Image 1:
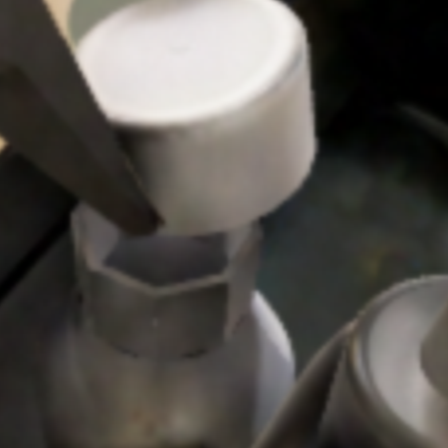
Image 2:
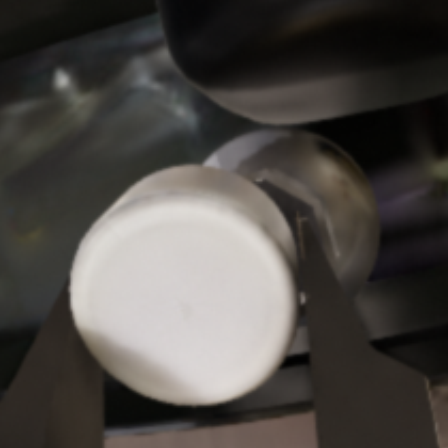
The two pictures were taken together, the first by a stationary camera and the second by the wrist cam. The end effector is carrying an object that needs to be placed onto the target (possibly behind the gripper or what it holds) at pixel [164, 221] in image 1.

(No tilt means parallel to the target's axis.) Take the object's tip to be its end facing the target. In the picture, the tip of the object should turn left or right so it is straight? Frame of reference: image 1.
left
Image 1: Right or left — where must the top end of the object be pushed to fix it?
It must be pushed to the right.
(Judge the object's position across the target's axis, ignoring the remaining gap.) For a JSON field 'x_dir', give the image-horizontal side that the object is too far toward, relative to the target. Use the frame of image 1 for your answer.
right
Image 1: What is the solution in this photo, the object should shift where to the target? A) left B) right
A
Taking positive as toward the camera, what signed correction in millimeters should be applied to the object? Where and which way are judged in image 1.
+6.9 mm
